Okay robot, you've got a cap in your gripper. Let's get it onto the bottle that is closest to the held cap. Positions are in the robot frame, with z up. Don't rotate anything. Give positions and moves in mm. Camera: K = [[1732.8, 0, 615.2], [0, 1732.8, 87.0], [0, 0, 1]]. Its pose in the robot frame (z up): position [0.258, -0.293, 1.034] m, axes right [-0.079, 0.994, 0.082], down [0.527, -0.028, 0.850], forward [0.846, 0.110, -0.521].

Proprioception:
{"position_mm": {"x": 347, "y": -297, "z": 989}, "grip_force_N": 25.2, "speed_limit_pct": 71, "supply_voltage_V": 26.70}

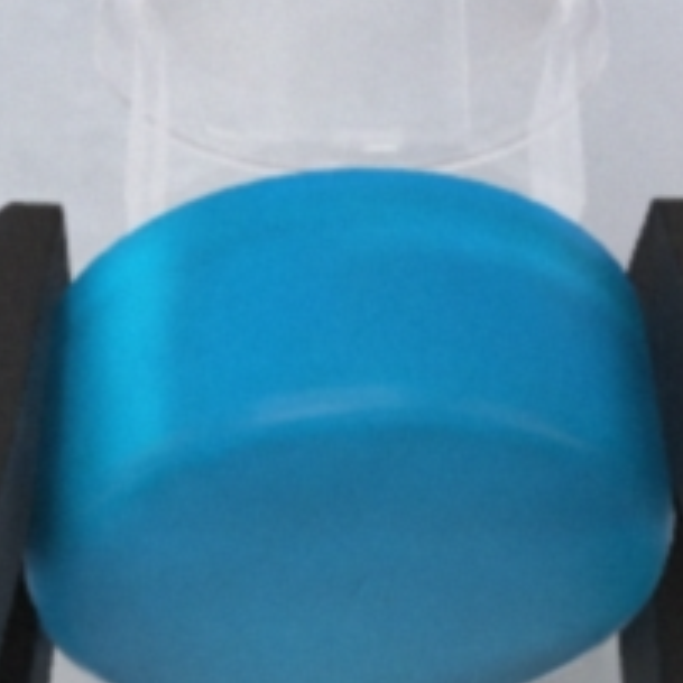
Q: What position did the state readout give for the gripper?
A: {"x": 347, "y": -297, "z": 989}
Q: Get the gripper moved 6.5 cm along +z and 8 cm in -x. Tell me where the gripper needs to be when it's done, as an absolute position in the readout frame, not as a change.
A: {"x": 267, "y": -297, "z": 1054}
